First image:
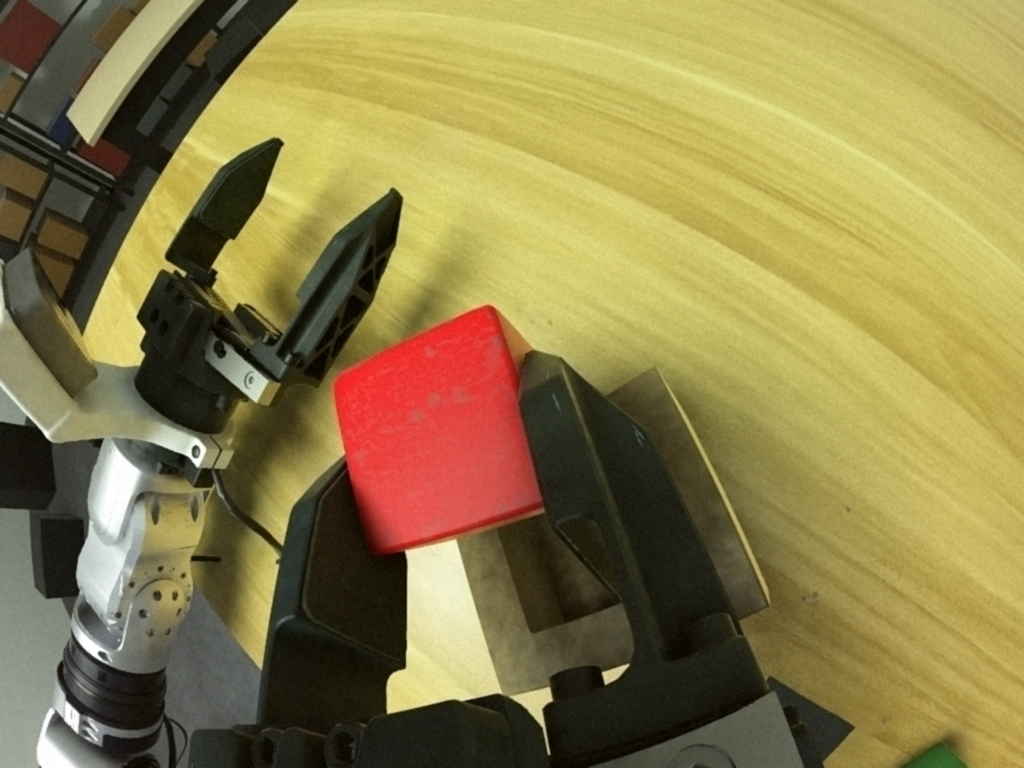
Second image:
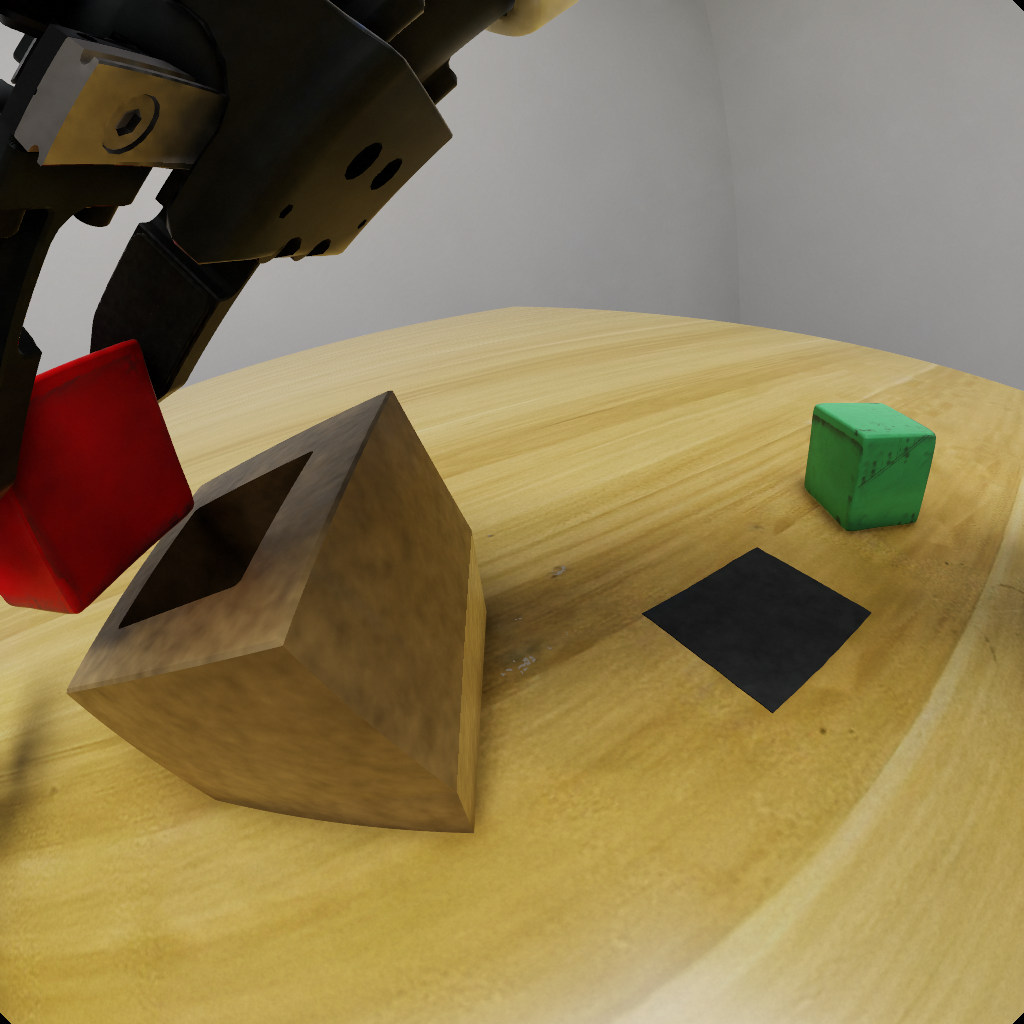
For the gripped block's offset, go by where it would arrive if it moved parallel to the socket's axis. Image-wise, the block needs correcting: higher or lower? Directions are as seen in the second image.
Higher
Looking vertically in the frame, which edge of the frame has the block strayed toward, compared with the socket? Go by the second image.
The bottom edge
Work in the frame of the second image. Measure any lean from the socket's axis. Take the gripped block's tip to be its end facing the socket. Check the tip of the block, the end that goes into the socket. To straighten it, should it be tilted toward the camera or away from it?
Toward the camera
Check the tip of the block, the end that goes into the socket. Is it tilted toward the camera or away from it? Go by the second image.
Away from it
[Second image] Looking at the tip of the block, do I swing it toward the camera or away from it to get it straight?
Toward
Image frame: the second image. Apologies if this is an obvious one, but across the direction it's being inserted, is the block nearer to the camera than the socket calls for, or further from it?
further
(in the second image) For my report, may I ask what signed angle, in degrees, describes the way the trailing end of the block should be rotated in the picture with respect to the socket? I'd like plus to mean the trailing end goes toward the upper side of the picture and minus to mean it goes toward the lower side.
-14°
